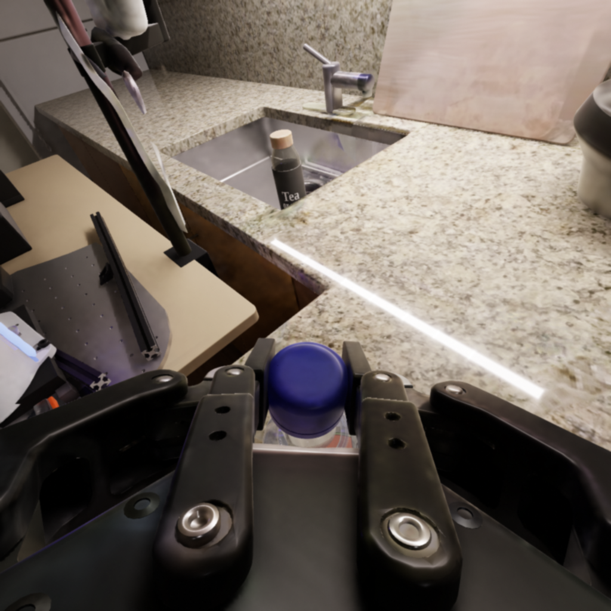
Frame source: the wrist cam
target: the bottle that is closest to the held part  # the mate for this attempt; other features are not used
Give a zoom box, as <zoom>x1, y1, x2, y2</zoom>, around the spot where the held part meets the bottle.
<zoom>270, 360, 380, 470</zoom>
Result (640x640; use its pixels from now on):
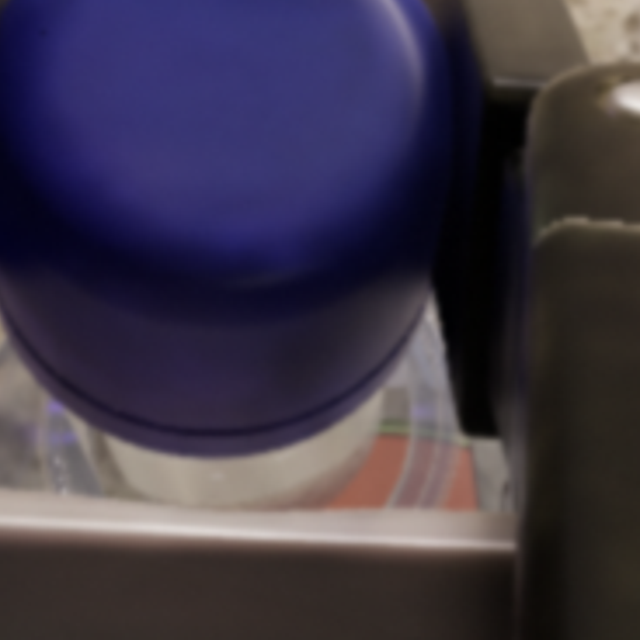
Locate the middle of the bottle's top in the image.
[212, 299]
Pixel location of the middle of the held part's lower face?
[210, 238]
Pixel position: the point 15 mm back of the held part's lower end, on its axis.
[215, 128]
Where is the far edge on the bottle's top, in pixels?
[166, 150]
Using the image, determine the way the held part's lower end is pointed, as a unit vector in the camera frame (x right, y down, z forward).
[-0.02, 0.68, 0.73]
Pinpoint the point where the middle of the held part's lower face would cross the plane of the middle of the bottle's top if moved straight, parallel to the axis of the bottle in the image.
[220, 271]
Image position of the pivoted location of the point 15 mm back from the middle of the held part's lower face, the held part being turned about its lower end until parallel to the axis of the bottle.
[176, 127]
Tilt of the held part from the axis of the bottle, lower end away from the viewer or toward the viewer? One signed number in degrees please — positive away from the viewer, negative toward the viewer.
+3
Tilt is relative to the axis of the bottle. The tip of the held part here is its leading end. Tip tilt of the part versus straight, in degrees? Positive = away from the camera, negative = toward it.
+3°
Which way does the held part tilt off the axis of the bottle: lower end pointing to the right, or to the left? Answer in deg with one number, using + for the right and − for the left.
-9
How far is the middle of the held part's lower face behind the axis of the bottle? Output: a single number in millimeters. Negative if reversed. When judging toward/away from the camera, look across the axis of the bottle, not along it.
+1.9
